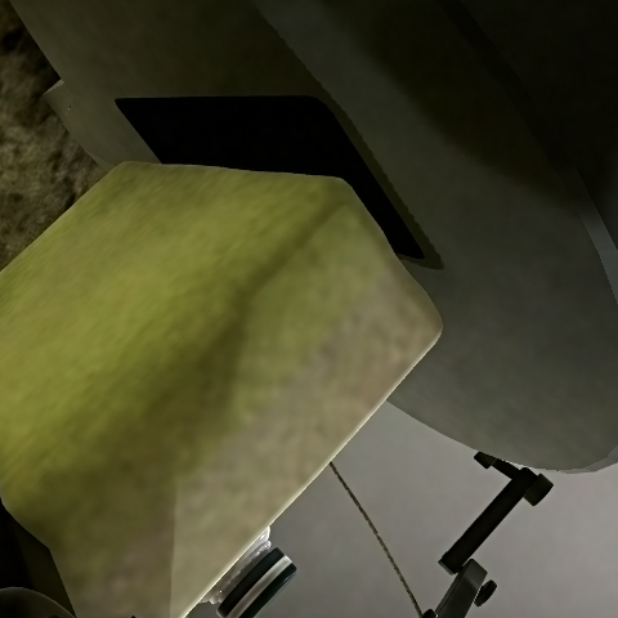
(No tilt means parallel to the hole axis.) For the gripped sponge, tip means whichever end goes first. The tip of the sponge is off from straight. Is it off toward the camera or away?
away
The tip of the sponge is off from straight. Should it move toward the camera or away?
toward
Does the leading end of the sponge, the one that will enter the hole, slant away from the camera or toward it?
away
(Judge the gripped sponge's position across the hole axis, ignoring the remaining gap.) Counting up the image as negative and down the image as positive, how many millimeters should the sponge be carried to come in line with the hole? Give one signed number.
-7.7 mm
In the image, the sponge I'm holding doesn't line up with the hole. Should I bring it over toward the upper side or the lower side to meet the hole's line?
upper
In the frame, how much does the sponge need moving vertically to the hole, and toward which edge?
7.7 mm, toward the top edge
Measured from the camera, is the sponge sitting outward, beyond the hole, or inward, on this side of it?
Inward
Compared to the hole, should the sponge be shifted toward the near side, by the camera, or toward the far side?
Toward the far side, 2.3 mm.
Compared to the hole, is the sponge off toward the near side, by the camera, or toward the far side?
Toward the near side, 2.3 mm.
